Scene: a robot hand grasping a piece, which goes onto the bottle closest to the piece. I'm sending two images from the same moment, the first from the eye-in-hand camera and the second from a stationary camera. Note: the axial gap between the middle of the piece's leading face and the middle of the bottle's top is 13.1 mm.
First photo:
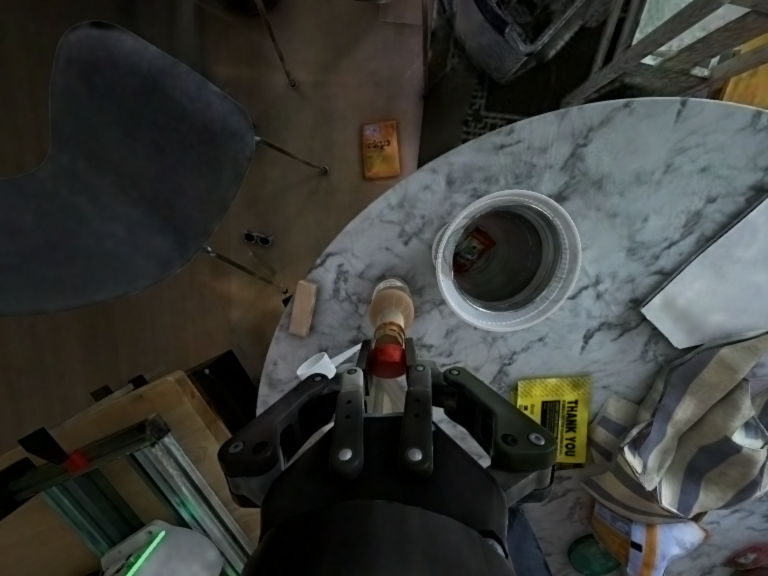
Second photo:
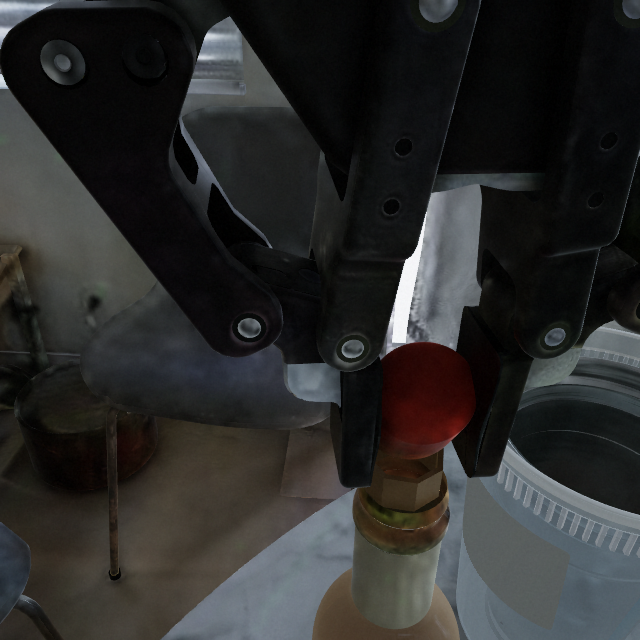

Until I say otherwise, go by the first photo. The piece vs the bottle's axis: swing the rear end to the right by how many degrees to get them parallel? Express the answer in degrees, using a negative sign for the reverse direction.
-2.5
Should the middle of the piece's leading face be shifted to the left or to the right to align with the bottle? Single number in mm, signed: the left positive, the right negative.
0.6
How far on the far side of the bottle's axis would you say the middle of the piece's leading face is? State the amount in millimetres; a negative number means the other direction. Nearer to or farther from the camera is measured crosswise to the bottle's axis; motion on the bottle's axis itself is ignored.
-1.1
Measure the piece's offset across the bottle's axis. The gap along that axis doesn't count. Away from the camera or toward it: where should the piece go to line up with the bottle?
Away from it
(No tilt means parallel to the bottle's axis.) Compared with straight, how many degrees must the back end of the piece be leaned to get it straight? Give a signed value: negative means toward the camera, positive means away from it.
-31.1°
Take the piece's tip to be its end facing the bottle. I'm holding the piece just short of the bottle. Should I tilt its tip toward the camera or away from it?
Away from the camera.
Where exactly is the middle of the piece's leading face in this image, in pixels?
x=387, y=353
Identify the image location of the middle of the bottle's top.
x=387, y=346
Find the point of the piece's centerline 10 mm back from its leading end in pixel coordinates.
x=387, y=366
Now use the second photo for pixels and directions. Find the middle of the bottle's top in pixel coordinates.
x=403, y=452
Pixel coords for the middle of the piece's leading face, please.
x=410, y=409
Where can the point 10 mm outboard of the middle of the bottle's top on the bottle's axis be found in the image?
x=407, y=422
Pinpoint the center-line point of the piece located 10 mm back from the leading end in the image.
x=418, y=395
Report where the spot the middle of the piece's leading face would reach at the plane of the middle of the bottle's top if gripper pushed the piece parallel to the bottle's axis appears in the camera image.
x=405, y=449
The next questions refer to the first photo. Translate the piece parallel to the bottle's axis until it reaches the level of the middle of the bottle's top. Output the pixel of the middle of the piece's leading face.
x=388, y=345
